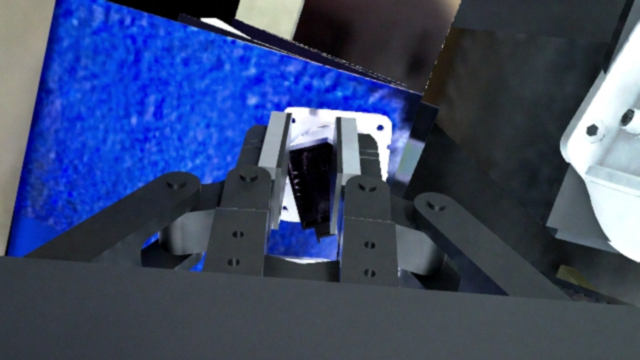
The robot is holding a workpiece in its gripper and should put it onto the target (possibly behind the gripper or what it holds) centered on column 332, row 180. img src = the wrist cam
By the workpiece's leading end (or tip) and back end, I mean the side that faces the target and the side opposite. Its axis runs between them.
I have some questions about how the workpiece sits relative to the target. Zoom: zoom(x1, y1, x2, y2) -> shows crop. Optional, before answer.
zoom(230, 10, 500, 280)
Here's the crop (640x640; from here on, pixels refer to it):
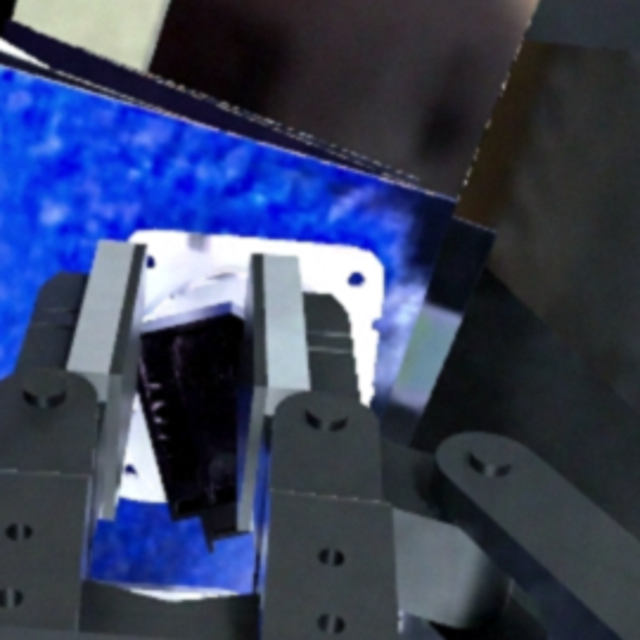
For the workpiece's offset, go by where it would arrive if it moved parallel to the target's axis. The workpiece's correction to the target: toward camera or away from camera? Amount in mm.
Away from camera, 1.3 mm.
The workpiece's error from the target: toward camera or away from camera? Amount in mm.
Toward camera, 1.3 mm.
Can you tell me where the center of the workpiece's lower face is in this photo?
(210, 417)
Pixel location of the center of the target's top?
(243, 403)
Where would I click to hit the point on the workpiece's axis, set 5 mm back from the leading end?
(210, 427)
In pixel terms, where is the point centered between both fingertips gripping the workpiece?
(191, 330)
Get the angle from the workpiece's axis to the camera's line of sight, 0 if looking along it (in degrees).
17°
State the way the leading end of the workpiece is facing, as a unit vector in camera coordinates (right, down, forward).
[0.00, -0.29, 0.96]
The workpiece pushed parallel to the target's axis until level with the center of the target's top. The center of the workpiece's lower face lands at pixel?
(210, 396)
